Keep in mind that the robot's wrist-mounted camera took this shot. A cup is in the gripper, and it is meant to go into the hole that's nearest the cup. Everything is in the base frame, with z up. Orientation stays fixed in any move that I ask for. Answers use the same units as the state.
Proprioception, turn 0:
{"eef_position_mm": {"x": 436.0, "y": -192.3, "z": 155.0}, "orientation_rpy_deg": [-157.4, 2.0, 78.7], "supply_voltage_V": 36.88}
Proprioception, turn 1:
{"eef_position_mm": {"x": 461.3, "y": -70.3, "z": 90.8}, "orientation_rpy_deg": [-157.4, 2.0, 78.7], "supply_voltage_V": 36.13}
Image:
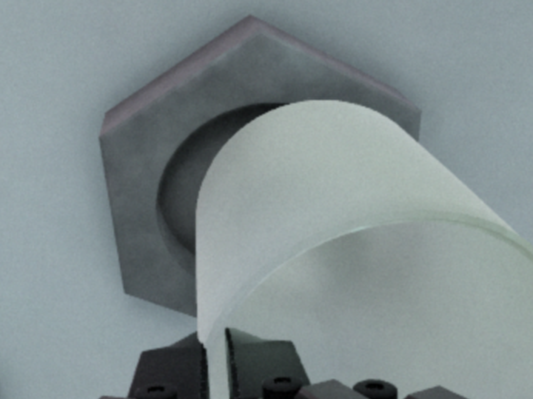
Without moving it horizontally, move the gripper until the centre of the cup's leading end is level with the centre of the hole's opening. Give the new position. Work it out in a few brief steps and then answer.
Now at {"x": 461.3, "y": -70.3, "z": 90.8}
Move by {"x": 0.0, "y": 0.0, "z": -18.8}
x: 461.3 + 0.0 = 461.3
y: -70.3 + 0.0 = -70.3
z: 90.8 - 18.8 = 72.0
So: {"x": 461.3, "y": -70.3, "z": 72.0}
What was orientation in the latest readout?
[-157.4, 2.0, 78.7]
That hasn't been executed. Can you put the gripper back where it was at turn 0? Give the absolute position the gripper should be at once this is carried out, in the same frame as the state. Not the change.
{"x": 436.0, "y": -192.3, "z": 155.0}
